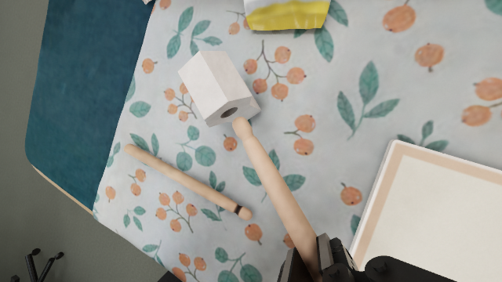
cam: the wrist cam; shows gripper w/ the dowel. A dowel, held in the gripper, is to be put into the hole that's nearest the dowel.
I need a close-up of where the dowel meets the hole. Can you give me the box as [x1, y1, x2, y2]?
[200, 80, 300, 180]
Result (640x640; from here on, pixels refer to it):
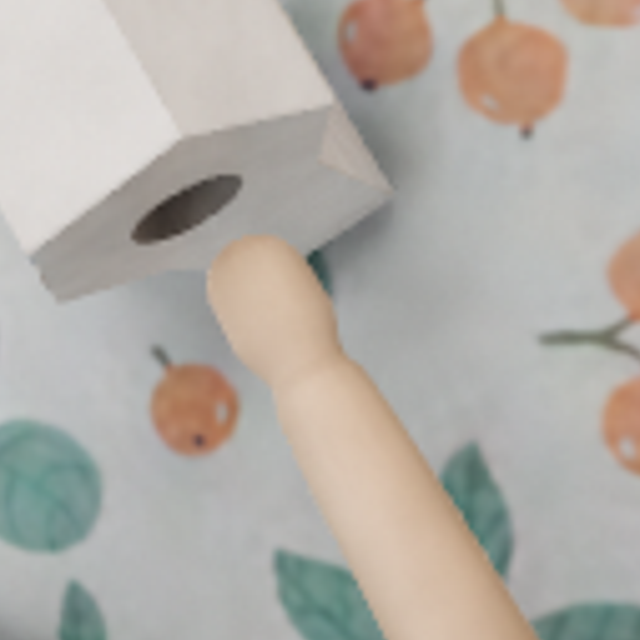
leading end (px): (236, 245)
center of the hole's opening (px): (187, 210)
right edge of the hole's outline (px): (242, 179)
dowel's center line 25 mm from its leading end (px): (316, 385)
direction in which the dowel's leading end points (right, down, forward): [-0.46, -0.81, 0.37]
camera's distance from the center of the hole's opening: 17.2 cm
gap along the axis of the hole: 10.6 mm
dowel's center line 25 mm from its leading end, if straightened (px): (323, 394)
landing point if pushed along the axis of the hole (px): (201, 184)

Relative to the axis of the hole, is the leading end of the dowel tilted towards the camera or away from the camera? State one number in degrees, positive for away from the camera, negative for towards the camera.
15.2

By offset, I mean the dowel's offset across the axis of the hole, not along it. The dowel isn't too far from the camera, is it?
No, it isn't.

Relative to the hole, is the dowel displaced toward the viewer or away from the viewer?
Toward the viewer

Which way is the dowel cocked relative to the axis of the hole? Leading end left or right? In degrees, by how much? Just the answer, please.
0.6° right
